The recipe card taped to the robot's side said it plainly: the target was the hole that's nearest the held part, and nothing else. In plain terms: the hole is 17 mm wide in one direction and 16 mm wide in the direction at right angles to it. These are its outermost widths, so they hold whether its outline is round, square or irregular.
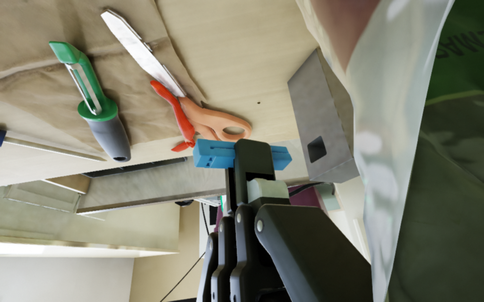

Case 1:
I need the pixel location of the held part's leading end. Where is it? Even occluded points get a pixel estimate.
(285,158)

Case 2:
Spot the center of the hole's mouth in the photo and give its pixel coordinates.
(316,149)

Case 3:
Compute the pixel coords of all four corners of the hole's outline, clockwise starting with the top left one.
(306,145), (321,134), (327,154), (310,163)

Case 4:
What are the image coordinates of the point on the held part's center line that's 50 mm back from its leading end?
(213,155)

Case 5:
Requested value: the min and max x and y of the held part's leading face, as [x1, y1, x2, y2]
[278, 145, 294, 171]

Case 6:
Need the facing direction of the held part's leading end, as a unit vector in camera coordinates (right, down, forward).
[0.89, 0.06, 0.45]

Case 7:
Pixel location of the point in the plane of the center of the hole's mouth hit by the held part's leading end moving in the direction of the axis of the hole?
(321,163)

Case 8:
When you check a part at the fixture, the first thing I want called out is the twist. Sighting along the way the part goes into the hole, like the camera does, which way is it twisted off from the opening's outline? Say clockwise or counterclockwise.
counterclockwise

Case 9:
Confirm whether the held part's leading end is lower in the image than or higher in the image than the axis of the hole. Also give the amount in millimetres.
lower, 9.5 mm

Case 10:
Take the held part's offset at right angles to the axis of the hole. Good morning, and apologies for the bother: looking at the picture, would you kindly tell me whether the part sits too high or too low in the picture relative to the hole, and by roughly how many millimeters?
Too low, by 9.5 mm

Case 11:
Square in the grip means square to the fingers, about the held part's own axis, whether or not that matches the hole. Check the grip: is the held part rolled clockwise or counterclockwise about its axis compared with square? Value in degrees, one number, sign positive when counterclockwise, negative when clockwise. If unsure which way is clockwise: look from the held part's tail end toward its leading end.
+11

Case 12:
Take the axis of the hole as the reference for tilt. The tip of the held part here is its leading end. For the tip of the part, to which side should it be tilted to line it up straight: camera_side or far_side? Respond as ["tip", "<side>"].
["tip", "camera_side"]

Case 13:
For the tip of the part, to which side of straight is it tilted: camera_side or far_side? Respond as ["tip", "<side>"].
["tip", "far_side"]

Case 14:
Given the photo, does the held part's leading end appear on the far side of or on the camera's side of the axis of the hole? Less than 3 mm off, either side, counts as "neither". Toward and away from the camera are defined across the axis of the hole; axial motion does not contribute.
camera's side

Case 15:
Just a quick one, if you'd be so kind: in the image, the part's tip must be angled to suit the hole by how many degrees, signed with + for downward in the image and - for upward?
+4°

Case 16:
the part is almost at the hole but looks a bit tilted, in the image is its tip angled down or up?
its tip is angled up.
